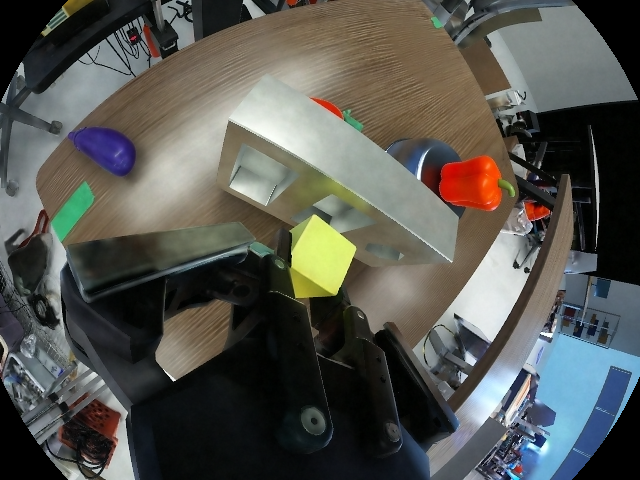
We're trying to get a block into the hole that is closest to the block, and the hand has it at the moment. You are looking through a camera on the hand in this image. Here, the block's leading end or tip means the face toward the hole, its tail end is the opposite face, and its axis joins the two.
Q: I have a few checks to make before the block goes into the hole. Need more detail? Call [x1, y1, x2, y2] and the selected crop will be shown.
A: [250, 110, 430, 290]
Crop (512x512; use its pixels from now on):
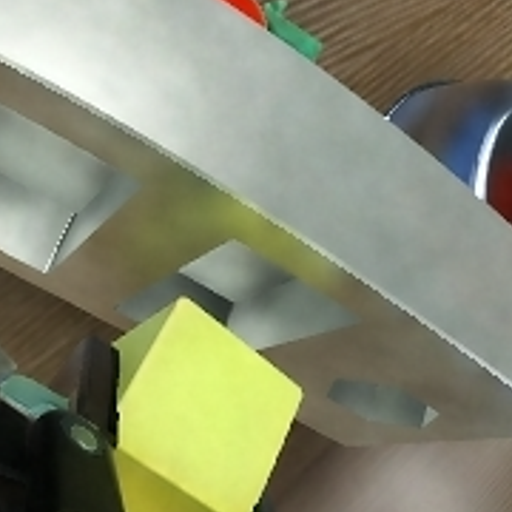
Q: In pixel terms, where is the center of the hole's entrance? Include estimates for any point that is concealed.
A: (221, 313)
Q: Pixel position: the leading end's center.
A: (167, 380)
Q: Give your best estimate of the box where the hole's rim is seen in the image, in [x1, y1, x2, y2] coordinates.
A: [111, 238, 365, 361]
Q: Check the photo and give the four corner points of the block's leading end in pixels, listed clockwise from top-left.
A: (63, 372), (183, 292), (307, 390), (157, 438)
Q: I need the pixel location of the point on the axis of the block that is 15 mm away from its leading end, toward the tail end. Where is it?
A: (136, 438)
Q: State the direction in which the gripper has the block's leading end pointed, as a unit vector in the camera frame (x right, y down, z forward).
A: [0.40, -0.79, 0.47]
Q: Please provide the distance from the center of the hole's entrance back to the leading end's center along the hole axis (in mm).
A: 17
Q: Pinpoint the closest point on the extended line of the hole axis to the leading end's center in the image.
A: (194, 385)
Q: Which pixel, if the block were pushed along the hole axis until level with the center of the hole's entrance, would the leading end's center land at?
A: (195, 310)
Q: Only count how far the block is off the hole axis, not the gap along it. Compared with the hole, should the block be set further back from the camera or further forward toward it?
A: Further forward
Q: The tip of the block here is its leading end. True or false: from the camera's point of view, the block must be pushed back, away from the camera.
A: False
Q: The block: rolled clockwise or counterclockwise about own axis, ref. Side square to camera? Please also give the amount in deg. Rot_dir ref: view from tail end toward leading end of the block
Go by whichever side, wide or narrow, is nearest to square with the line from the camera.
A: 18 deg clockwise
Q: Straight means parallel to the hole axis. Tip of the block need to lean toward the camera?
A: Yes
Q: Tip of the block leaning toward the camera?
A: No
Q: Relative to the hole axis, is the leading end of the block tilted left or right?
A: Right
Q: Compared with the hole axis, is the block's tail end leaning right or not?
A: No
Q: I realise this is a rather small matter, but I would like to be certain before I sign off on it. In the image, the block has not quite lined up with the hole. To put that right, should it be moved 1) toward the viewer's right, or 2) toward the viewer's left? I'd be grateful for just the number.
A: 1
